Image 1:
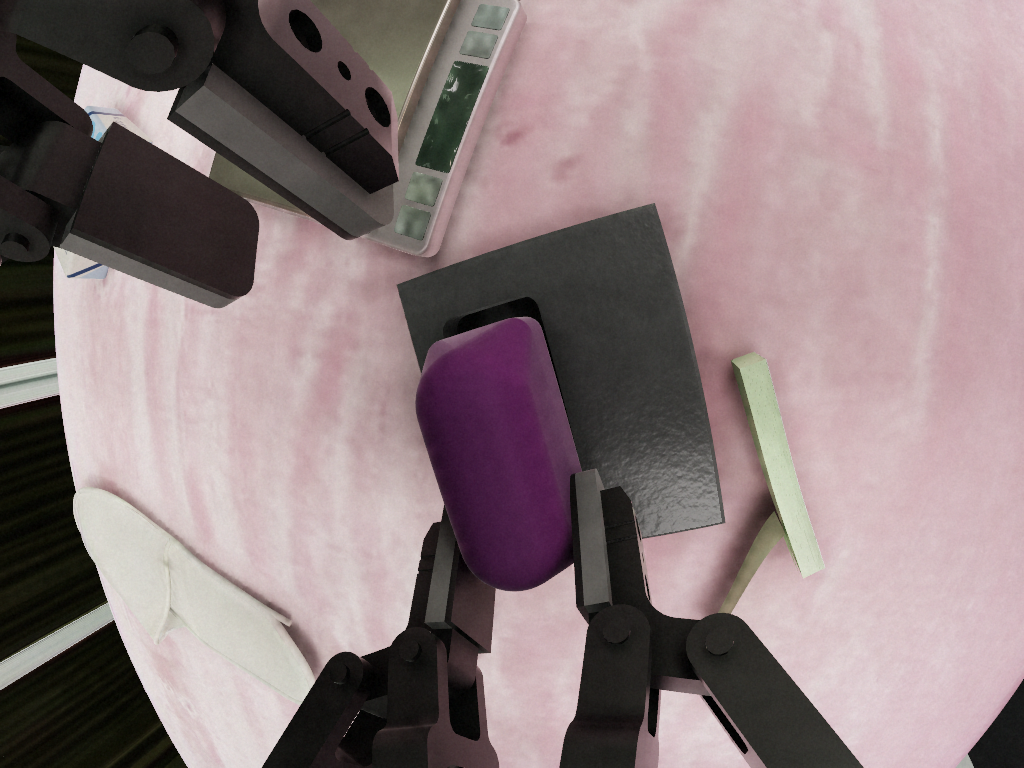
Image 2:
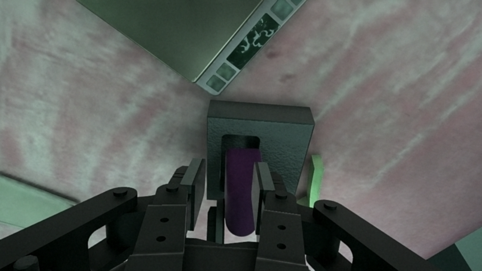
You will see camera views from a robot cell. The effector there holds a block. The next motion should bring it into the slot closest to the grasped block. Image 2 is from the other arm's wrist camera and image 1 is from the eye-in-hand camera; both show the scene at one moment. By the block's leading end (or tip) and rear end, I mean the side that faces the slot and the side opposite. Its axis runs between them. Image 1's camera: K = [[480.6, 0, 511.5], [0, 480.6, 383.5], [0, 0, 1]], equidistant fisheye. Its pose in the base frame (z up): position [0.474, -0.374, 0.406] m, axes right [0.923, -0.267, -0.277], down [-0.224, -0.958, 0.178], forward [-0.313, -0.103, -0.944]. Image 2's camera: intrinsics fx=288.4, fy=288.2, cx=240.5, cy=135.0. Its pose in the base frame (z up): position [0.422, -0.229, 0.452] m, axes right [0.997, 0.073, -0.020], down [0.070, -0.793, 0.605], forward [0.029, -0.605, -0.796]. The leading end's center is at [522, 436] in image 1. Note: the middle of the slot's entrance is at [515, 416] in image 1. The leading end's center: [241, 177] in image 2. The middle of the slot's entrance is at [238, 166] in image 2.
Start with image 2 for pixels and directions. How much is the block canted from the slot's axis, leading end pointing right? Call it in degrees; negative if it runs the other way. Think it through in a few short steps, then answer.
Leading end at [241, 177]
30 mm back along its center line: [243, 205]
If it were straight, that would be at [240, 206]
The difference has a component of 2.6 px right
At about 1.33 px/mm, that's 2.6 / 1.33 = 2.0 mm
Its rear end leans asin(2.0 / 30) = 4° that way, so its leading end points left
=> -4

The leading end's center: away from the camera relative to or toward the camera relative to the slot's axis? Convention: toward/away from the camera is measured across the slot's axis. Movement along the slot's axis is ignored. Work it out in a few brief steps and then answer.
Image 2: leading end at [241, 177], slot at [238, 166]
Image 1: leading end at [522, 436], slot at [515, 416]
Let g be the gap along the axis, d the offset away from image 2's camera, and s the offset to the right in image 2
s ≈ 3.0 mm
In image 2 it looks 9.1 mm out along the axis: 0.69 g + 0.73 d - 0.01 s = 9.1
In image 1 it looks 5.7 mm across the axis (down is positive): 0.91 d + 0.42 s = 5.7
Solving: g = 8.1 mm, d = 4.9 mm
=> away

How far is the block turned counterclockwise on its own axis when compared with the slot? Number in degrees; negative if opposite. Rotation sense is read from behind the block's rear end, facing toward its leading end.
1

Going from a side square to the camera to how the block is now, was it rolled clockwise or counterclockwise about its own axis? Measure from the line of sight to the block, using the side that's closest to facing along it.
clockwise

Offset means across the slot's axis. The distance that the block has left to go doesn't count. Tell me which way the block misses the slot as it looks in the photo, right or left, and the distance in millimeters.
Right, 3.0 millimeters

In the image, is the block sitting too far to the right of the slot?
Yes
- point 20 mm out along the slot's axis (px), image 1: [494, 434]
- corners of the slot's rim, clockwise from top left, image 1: [439, 320], [534, 291], [591, 510], [498, 523]
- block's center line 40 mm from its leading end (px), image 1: [483, 487]
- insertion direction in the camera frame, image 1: [0.28, -0.18, 0.94]
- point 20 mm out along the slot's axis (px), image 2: [237, 183]
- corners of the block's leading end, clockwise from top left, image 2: [225, 147], [261, 148], [254, 202], [224, 202]
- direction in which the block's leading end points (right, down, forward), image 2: [-0.04, -0.60, 0.80]
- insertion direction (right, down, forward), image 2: [0.02, -0.61, 0.80]
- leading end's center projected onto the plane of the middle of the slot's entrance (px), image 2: [241, 170]
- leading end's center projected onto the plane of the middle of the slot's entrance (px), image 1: [529, 429]

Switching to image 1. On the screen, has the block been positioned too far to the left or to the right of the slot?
It has been positioned too far to the right.
